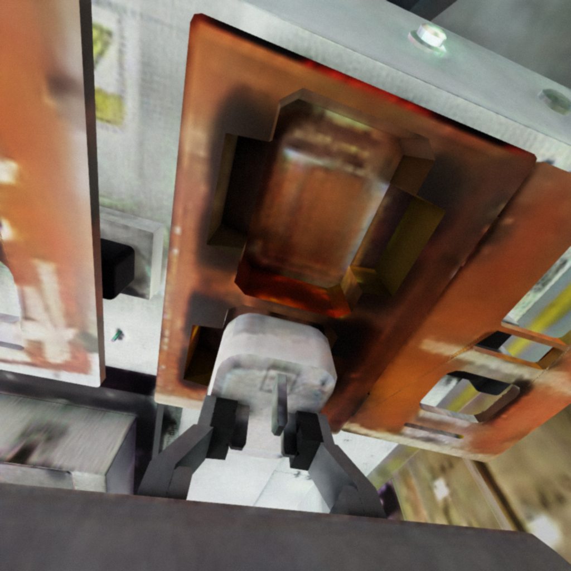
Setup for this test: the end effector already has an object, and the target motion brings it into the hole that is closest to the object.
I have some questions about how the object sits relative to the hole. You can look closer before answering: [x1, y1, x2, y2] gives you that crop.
[90, 210, 390, 510]
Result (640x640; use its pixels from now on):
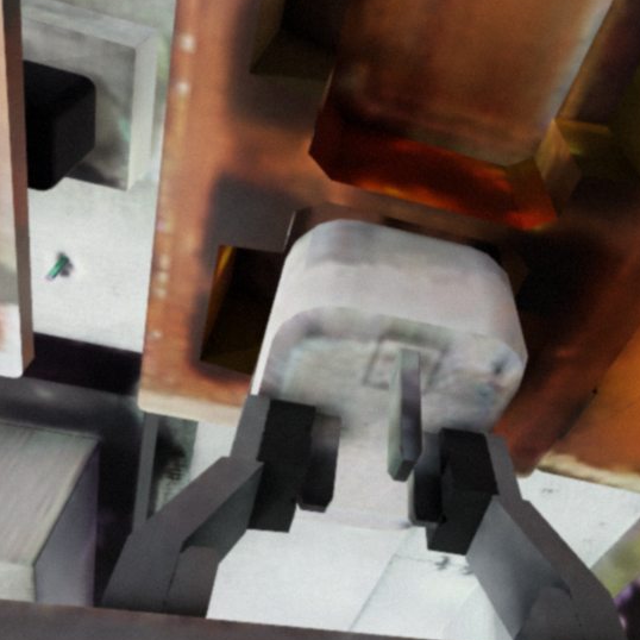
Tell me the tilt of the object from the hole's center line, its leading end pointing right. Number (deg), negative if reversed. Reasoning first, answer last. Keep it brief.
Leading end at (374, 336)
50 mm back along its center line: (362, 537)
If it were straight, that would be at (358, 537)
The difference has a component of 4.5 px right
At about 5.14 px/mm, that's 4.5 / 5.14 = 0.9 mm
Its rear end leans asin(0.9 / 50) = 1° that way, so its leading end points left
Answer: -1
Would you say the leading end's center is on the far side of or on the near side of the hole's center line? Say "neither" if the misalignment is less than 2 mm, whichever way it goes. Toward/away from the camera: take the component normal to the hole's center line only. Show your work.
Leading end at (374, 336), hole at (375, 342)
Gap along the axis ≈ 1.2 mm
Pushed straight in, it lands at (374, 333)
Its miss has a component of 8.7 px to the near side
Scale that way ≈ 2.53 px/mm
Offset = 8.7 / 2.53 = 3.4 mm
Answer: near side
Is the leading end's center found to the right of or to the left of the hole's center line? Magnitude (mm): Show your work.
Leading end at (374, 336), hole at (375, 342)
Gap along the axis ≈ 1.2 mm
Pushed straight in, it lands at (374, 333)
Its miss has a component of 1.5 px left
Scale that way ≈ 3.62 px/mm
Offset = 1.5 / 3.62 = 0.4 mm
Answer: 0.4 mm left
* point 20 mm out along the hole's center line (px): (370, 406)
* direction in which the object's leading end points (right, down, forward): [-0.02, -0.50, 0.86]
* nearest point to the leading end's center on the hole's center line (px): (374, 345)
